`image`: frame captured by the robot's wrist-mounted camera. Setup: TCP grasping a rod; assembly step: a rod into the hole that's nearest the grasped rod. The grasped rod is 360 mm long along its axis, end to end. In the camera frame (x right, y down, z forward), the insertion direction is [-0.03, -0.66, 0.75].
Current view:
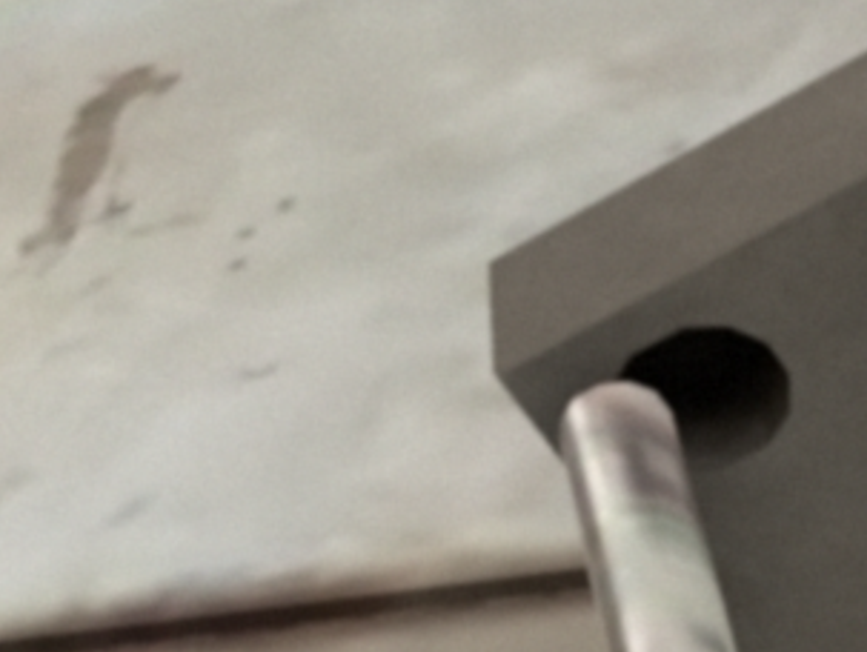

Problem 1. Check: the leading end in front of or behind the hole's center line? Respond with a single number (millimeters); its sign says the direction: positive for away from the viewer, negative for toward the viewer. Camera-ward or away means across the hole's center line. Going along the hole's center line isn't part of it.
-2

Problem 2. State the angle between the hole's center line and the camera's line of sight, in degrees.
35 degrees

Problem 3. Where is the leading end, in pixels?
(615, 427)

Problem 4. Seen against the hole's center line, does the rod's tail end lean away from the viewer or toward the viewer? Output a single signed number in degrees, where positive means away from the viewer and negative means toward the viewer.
4

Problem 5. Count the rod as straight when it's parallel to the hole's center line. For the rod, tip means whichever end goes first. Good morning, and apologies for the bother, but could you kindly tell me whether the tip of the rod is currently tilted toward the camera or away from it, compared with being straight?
Toward

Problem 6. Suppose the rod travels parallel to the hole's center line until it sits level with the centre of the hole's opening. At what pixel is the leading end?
(612, 390)

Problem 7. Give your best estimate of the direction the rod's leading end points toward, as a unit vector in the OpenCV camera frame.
[-0.07, -0.70, 0.71]

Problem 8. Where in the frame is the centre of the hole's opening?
(700, 401)
